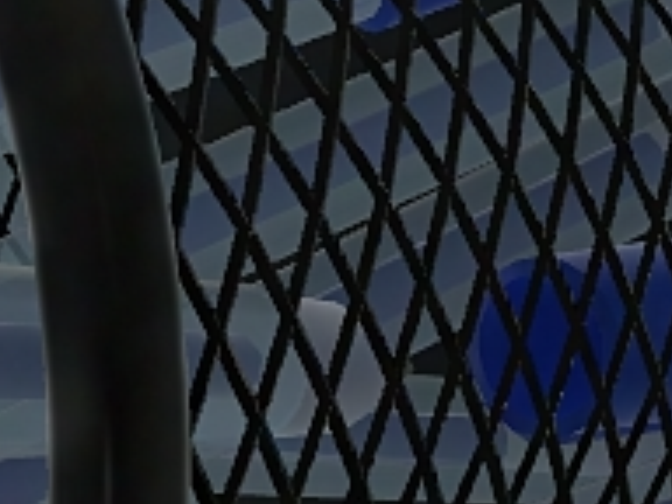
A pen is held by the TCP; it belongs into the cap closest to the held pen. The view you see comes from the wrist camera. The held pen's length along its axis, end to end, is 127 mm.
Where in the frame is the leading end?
(408, 368)
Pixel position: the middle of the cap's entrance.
(540, 347)
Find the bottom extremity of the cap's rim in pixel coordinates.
(552, 421)
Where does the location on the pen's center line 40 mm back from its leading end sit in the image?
(97, 362)
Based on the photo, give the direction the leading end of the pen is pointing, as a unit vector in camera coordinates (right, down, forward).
[0.48, 0.07, 0.88]
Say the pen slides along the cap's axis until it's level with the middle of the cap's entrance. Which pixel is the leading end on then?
(440, 363)
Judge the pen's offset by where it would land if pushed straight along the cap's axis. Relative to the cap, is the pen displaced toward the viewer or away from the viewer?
Away from the viewer
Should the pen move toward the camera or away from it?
toward
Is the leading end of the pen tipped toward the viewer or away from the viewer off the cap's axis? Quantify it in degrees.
away, 18.7 degrees
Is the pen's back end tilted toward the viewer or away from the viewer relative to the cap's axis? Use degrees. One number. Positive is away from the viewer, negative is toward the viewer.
-18.7
